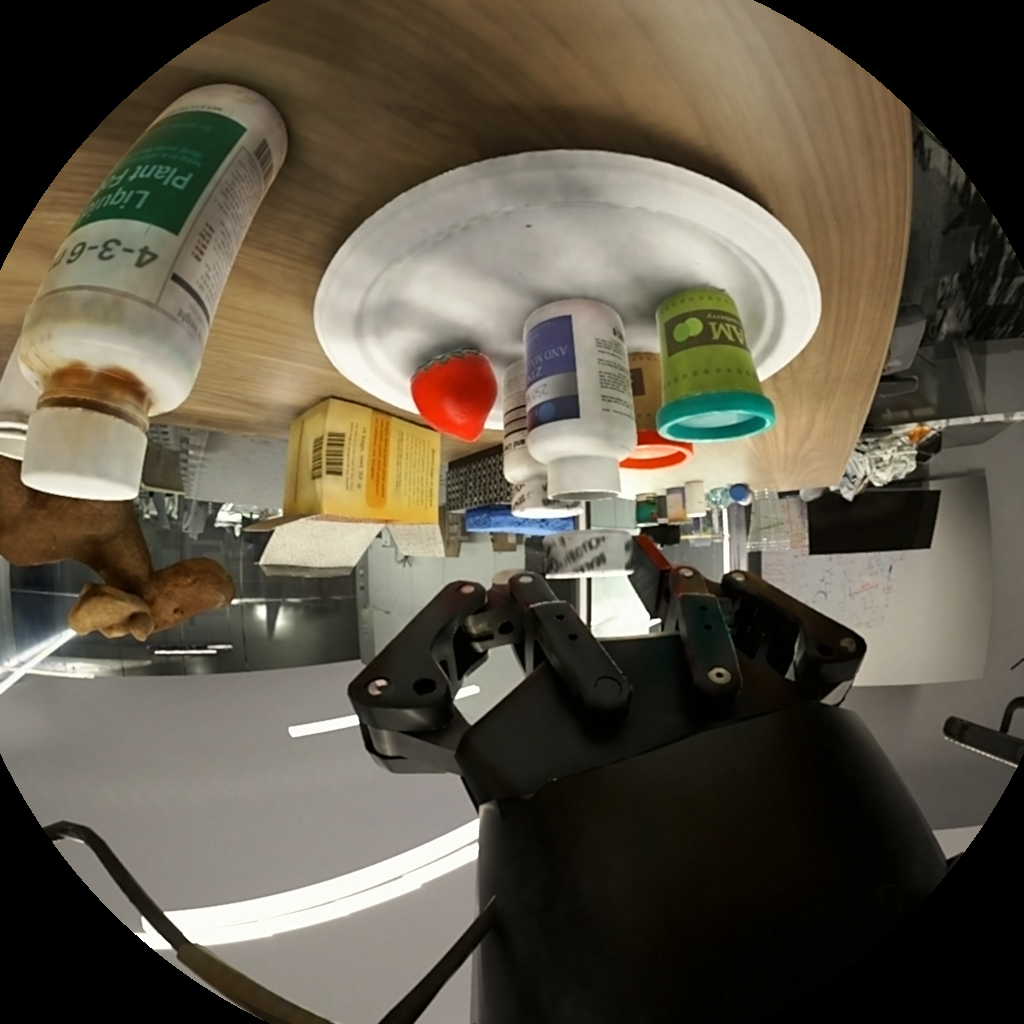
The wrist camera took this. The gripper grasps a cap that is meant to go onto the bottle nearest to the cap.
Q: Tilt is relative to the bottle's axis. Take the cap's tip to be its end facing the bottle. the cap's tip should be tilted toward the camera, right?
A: yes
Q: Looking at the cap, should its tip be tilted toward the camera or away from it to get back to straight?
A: toward
